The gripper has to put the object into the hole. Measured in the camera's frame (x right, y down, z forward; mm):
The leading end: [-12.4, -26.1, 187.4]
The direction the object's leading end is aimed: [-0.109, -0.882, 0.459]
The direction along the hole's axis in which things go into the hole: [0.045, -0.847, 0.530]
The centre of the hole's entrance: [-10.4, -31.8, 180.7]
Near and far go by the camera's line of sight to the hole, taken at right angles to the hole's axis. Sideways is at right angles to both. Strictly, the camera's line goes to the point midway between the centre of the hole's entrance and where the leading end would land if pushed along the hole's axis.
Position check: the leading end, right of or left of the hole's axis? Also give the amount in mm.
Left, 0.9 mm
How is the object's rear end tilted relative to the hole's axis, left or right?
Right
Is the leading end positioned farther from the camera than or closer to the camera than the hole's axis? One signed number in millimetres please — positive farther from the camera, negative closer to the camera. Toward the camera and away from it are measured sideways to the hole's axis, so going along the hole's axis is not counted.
8.9
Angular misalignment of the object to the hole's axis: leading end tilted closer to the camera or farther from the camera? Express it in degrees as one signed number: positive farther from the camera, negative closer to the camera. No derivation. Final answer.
-3.4
